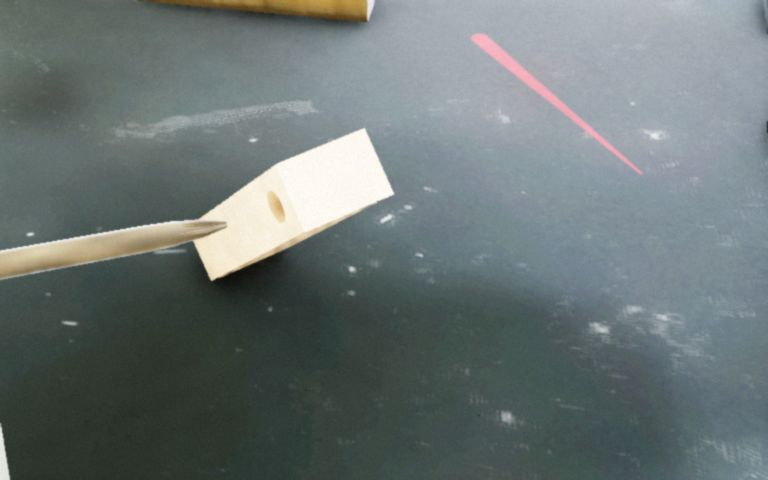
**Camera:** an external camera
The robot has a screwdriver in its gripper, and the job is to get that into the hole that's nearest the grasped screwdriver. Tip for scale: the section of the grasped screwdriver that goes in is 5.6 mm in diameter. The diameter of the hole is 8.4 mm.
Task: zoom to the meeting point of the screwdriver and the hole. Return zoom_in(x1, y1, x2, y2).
zoom_in(130, 160, 330, 360)
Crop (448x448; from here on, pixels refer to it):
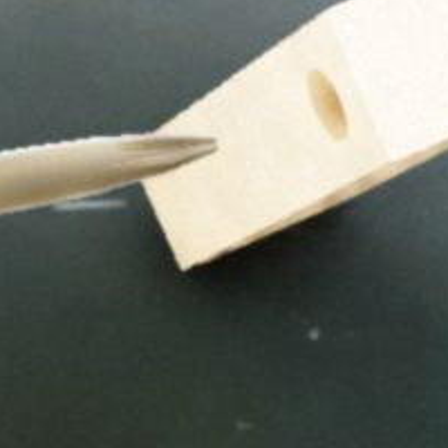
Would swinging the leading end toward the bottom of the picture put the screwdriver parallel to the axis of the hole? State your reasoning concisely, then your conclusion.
Leading end at (217, 143)
10 mm back along its center line: (125, 160)
If it were straight, that would be at (130, 180)
The difference has a component of 20.4 px toward the top of the picture
At about 9.85 px/mm, that's 20.4 / 9.85 = 2.1 mm
Its tail end leans asin(2.1 / 10) = 12° that way, so its leading end points toward the bottom of the picture
Answer: no
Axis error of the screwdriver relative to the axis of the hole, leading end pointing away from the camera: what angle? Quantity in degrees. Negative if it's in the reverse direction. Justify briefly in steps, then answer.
If it were straight, the screwdriver would be seen about 72° from end-on
It's seen about 70° from end-on
Its tail end leans 72 - 70 = 2° nearer to the camera, so its leading end points further from the camera
Answer: 2
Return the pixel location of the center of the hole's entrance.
(327, 105)
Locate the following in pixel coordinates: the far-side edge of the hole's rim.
(314, 110)
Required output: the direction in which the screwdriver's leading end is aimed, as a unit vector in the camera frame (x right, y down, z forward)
[0.88, -0.17, 0.44]
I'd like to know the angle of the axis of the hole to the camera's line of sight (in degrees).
70°
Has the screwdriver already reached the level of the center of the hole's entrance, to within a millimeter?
no
